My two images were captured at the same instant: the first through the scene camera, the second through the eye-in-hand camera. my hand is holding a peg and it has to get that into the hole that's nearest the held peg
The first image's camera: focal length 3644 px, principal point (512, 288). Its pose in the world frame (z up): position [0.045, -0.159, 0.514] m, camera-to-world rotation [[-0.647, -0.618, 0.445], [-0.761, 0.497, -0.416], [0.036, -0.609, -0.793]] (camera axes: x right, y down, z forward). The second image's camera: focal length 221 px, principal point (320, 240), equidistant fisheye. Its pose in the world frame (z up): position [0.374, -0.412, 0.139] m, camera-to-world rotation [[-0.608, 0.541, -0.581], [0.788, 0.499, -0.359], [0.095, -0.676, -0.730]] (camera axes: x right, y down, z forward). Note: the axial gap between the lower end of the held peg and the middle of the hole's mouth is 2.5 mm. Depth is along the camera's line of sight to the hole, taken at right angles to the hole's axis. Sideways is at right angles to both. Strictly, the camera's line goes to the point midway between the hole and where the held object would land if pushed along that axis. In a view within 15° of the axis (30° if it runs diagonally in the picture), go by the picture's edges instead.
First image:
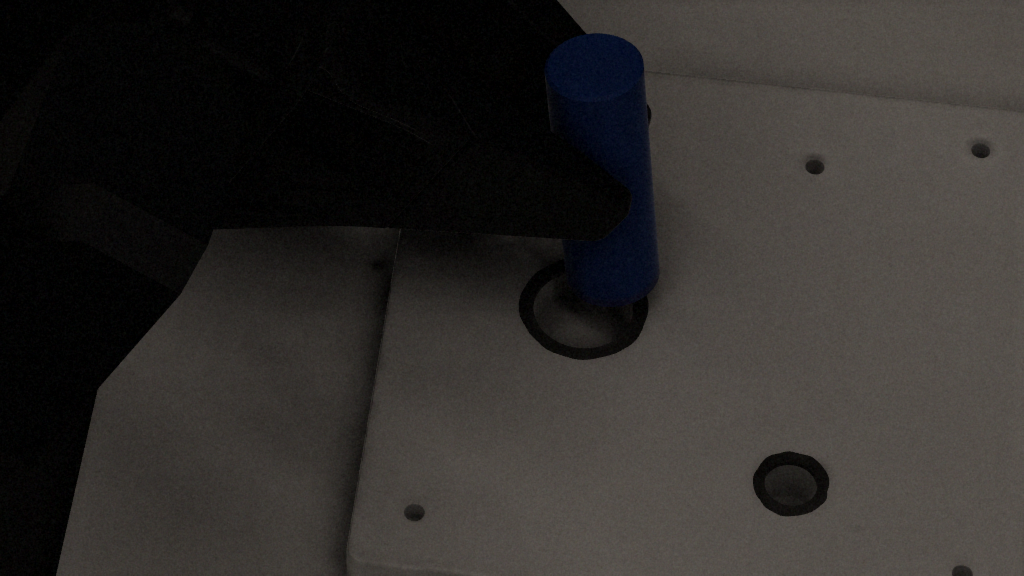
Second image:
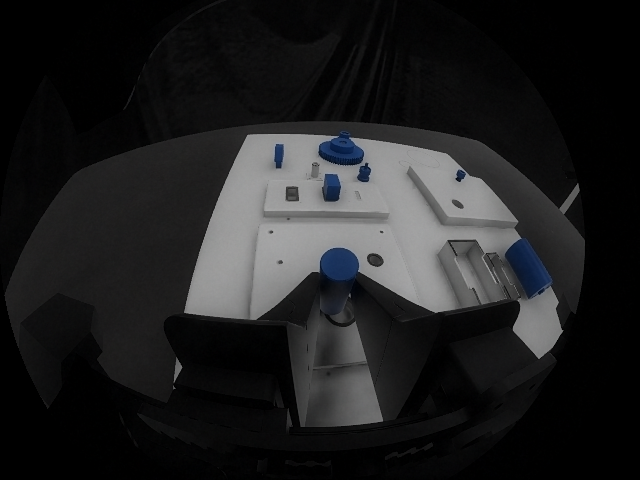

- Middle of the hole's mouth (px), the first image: (583, 308)
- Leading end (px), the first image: (612, 274)
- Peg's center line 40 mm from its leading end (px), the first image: (597, 106)
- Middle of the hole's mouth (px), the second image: (341, 310)
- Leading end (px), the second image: (331, 302)
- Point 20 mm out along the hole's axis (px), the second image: (348, 294)
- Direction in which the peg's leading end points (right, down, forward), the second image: [-0.02, 0.57, 0.82]
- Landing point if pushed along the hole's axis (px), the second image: (331, 304)
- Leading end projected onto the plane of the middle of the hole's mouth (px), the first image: (612, 283)

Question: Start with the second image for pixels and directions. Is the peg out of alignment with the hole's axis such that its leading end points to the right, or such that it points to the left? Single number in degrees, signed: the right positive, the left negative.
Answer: +1

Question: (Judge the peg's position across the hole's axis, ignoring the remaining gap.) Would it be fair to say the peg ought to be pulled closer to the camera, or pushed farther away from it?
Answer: pulled

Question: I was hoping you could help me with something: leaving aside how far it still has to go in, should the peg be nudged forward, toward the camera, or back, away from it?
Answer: forward

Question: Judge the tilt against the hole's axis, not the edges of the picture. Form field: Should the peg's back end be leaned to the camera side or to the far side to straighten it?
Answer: The back end should be leaned 9° to the far side.
